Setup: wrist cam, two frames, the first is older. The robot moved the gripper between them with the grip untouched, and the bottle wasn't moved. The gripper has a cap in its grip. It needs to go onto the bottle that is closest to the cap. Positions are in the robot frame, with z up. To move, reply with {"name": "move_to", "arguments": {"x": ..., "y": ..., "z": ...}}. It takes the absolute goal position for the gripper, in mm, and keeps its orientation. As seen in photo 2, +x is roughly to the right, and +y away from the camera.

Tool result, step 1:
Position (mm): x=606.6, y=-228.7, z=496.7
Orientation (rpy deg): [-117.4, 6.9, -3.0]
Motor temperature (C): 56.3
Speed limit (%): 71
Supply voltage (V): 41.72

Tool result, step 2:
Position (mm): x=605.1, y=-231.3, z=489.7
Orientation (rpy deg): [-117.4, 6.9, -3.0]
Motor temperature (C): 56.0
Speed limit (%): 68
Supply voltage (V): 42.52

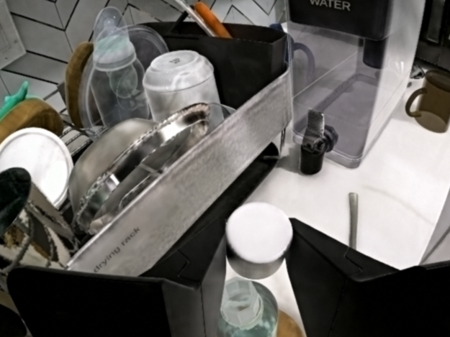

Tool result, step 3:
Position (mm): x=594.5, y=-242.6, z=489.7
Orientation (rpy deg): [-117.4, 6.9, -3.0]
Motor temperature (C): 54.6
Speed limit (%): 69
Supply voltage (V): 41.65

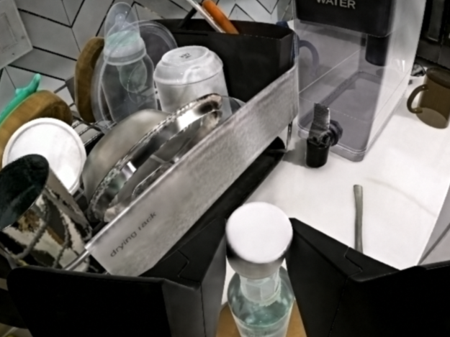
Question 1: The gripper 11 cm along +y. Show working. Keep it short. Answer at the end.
Now at x=594.5, y=-242.6, z=489.7
Move by x=0.0, y=110.0, z=0.0
x: 594.5 + 0.0 = 594.5
y: -242.6 + 110.0 = -132.6
z: 489.7 + 0.0 = 489.7
=> {"name": "move_to", "arguments": {"x": 594.5, "y": -132.6, "z": 489.7}}
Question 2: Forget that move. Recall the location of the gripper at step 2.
x=605.1, y=-231.3, z=489.7
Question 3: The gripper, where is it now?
x=594.5, y=-242.6, z=489.7
